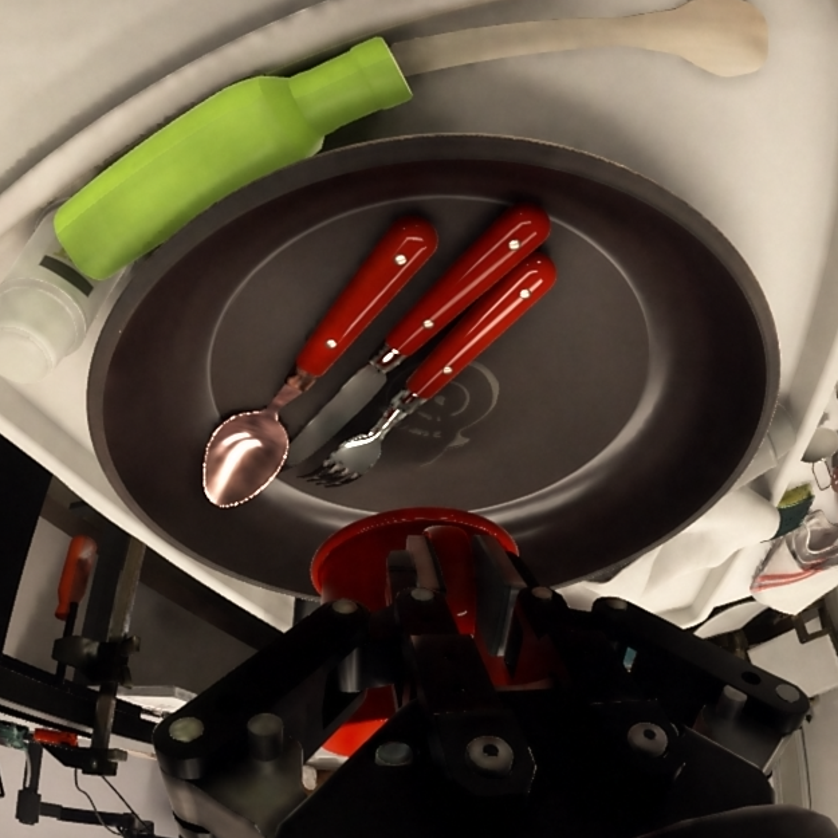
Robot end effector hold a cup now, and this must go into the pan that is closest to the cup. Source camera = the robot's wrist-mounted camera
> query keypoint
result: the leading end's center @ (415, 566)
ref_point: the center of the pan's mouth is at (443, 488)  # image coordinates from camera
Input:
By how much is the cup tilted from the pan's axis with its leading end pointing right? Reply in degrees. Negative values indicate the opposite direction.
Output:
-1
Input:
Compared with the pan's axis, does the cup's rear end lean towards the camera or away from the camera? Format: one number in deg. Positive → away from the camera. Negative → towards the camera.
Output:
-6
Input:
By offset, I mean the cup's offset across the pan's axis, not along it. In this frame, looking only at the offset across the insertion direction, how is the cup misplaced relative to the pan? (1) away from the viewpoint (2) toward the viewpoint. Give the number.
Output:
1
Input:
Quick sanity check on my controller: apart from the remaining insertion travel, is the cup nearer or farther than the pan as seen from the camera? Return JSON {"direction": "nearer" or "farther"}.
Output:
{"direction": "farther"}
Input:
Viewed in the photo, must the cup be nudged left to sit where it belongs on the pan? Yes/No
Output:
No
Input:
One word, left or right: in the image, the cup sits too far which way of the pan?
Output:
left
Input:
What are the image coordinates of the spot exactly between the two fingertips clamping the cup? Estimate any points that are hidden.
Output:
(446, 564)
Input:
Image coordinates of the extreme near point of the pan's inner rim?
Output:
(419, 158)
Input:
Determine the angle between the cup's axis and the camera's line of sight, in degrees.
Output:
59°
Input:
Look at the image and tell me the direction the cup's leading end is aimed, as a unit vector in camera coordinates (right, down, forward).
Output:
[0.03, -0.78, 0.62]
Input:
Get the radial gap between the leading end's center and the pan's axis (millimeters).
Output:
21 mm
